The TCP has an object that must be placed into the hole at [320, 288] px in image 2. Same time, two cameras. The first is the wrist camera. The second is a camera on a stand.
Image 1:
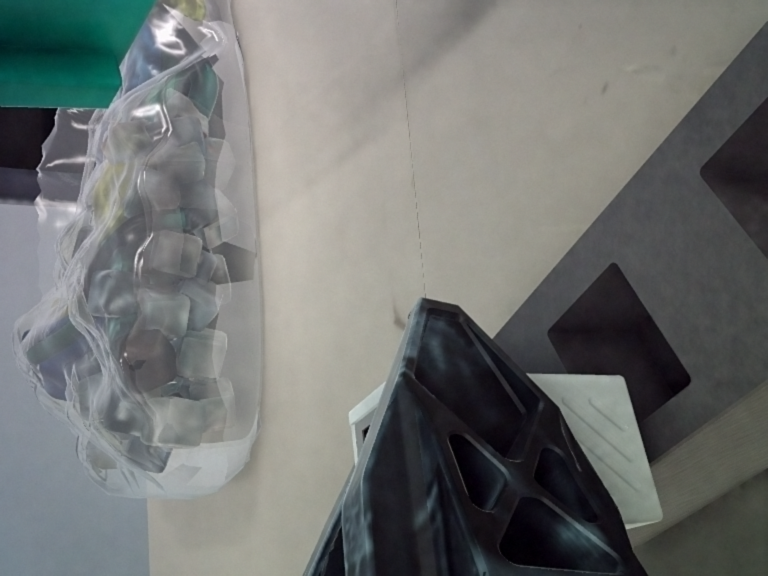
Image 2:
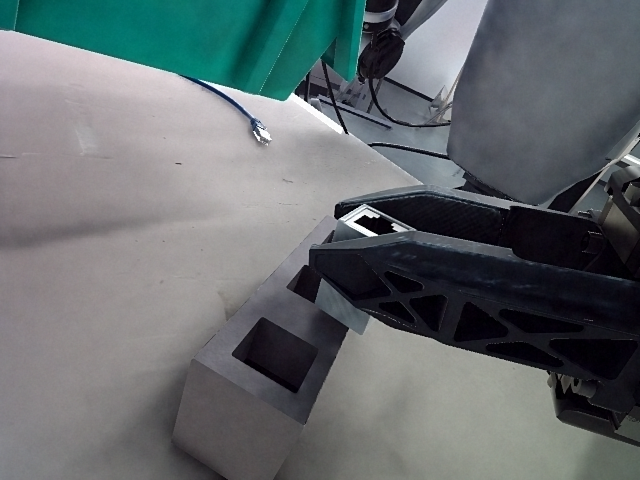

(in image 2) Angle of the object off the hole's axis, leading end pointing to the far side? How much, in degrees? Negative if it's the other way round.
3

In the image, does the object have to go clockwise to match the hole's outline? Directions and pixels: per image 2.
No.

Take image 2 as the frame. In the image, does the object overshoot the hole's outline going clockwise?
Yes.

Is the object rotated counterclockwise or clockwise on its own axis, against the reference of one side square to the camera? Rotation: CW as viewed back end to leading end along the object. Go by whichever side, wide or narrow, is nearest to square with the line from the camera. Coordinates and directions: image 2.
Clockwise

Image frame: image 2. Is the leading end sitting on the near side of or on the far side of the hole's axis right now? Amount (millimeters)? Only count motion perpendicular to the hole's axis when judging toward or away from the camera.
Near side, 8 mm

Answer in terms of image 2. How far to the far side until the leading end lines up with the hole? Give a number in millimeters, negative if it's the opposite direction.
8

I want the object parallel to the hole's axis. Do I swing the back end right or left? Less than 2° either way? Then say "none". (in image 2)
Right
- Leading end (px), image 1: (605, 459)
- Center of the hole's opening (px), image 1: (611, 354)
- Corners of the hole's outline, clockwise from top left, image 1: (614, 259), (693, 381), (608, 448), (545, 332)
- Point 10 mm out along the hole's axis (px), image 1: (561, 357)
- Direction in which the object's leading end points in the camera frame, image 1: [0.91, 0.06, 0.41]
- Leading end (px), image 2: (349, 308)
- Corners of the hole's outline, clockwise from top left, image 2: (304, 263), (351, 289), (337, 316), (285, 287)
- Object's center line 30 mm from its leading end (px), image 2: (374, 237)
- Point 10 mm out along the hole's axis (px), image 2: (329, 268)
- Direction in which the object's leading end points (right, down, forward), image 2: [-0.21, 0.81, 0.54]
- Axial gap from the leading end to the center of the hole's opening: 4 mm
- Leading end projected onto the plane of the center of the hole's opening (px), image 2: (344, 316)
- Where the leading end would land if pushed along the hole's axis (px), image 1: (624, 455)

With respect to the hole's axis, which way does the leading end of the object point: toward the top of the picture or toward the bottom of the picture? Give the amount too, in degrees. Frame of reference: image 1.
Down, 5°

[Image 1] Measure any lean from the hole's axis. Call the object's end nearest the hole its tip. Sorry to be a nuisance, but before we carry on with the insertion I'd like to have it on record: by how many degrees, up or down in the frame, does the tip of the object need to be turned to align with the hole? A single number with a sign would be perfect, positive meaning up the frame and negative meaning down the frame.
+5°

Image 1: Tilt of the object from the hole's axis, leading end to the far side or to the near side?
Near side

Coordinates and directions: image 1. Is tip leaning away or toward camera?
toward
